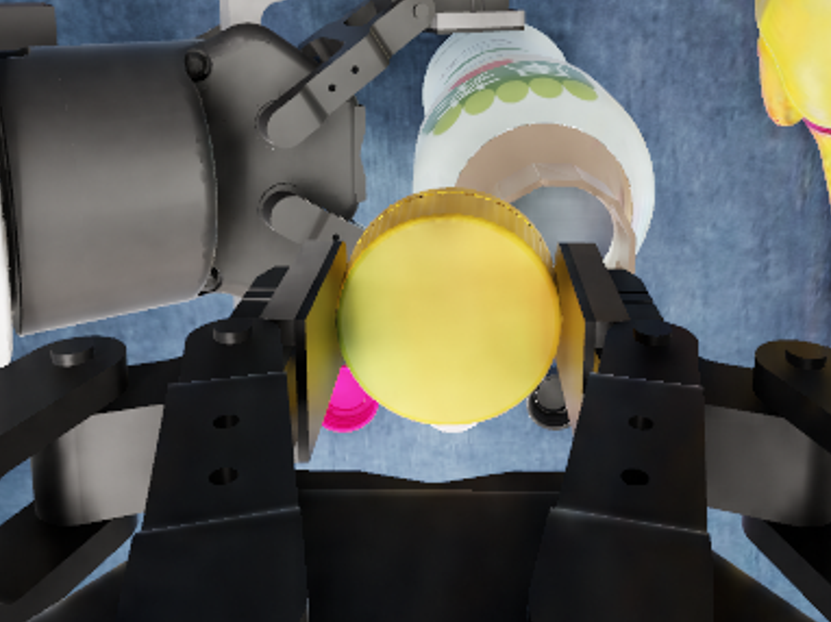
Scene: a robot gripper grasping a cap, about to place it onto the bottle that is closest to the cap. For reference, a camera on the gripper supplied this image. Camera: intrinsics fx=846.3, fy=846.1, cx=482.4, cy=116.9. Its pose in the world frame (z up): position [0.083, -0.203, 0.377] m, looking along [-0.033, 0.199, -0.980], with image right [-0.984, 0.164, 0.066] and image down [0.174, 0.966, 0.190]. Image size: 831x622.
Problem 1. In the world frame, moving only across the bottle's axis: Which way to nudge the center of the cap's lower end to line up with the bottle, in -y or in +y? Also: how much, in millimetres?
+y, 3.7 mm
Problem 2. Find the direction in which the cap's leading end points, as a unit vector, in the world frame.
[-0.06, 0.02, -1.00]
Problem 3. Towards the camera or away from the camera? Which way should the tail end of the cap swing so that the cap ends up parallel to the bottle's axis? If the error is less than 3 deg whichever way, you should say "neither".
neither
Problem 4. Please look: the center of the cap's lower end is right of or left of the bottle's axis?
Left
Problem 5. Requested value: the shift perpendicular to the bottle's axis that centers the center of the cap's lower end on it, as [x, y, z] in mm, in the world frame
[-22.2, 3.7, 0.0]
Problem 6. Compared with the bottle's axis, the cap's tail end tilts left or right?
Left
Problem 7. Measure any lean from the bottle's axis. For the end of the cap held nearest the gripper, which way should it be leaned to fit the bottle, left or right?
right
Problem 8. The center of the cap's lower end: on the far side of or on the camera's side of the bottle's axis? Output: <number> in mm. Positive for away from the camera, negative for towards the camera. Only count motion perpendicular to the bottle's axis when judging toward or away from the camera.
-5.5
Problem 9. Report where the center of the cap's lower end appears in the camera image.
(451, 287)
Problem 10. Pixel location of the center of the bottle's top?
(558, 256)
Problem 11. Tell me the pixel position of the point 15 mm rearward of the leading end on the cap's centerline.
(449, 320)
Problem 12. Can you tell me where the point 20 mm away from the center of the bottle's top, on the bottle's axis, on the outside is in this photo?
(574, 294)
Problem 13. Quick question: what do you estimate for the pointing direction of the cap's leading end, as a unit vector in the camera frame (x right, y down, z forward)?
[-0.01, -0.18, 0.98]
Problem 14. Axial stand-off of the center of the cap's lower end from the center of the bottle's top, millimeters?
15.2 mm
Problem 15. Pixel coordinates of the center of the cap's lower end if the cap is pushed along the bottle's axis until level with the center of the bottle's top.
(449, 258)
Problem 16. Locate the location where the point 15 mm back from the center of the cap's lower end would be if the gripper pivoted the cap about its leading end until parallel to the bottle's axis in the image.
(454, 320)
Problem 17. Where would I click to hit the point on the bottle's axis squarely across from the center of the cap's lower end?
(570, 284)
